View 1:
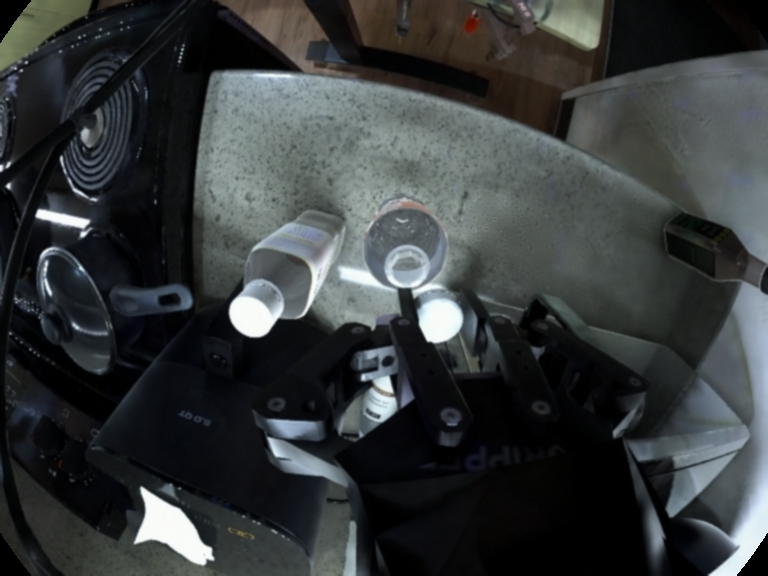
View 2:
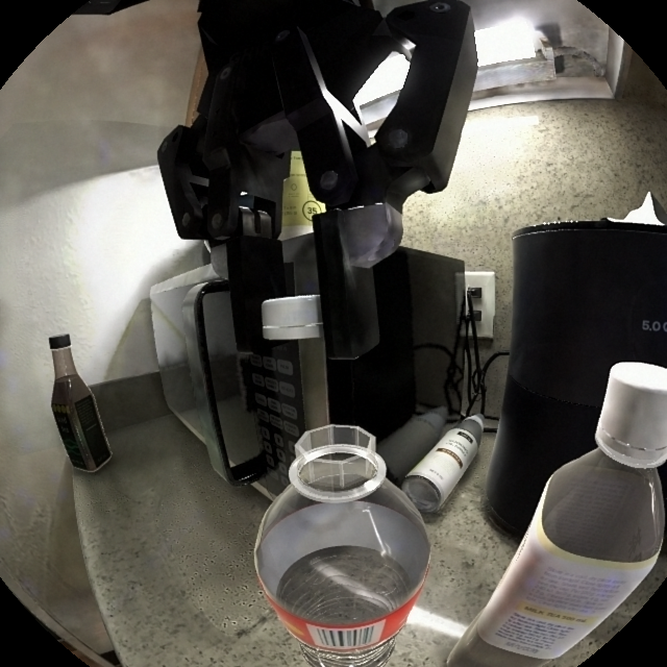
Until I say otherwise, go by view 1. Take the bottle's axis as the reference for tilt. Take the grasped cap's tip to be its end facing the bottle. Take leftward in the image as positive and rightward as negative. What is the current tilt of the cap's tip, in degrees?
3°
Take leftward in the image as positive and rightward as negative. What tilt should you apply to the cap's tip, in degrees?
-3°
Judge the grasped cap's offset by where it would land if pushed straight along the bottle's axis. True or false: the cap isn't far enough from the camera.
False
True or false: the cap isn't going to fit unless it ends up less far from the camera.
True
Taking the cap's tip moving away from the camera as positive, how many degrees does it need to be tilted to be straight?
3°
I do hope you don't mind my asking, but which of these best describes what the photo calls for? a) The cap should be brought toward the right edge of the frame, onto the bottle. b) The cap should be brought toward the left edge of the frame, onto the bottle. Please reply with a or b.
b
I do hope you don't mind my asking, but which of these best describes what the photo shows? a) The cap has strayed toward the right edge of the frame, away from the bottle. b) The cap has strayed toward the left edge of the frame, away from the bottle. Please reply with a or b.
a
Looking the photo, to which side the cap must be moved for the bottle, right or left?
Left
